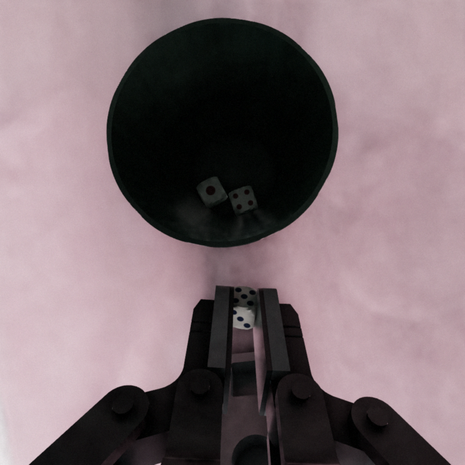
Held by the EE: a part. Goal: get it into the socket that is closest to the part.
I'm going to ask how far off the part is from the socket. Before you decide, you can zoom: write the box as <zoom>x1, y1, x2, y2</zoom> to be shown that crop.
<zoom>150, 260, 310, 420</zoom>
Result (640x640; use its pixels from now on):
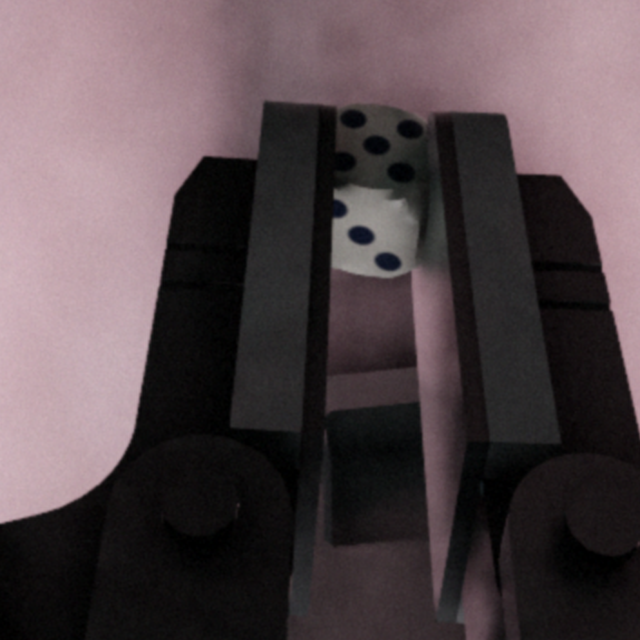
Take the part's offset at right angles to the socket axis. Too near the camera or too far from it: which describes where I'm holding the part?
Too far from it.
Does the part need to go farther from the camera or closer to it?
Closer to the camera, by 2 mm.
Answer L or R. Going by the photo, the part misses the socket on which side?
R
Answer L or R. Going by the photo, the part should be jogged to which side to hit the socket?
L
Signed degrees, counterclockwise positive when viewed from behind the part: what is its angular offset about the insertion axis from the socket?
-12
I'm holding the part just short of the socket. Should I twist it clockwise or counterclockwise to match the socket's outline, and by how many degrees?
Counterclockwise, 12 degrees.
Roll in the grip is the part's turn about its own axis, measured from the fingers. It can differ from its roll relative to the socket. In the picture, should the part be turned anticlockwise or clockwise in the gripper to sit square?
anticlockwise
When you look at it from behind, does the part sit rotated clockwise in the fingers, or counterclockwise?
clockwise
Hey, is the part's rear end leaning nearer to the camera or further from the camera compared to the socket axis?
nearer
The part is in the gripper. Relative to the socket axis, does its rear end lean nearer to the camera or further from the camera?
nearer
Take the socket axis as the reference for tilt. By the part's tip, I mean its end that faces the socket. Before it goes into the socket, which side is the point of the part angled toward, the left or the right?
It's angled toward the left.
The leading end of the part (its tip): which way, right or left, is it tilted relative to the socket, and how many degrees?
Left, 11°
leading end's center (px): x=367, y=231
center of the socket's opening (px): x=401, y=468
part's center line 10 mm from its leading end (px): x=375, y=157
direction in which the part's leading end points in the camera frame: [-0.06, 0.82, 0.57]
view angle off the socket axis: 37°
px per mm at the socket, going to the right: 9.3
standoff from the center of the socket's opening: 33 mm
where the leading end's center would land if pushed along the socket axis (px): x=404, y=454
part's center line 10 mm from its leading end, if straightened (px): x=354, y=152
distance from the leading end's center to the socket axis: 2 mm
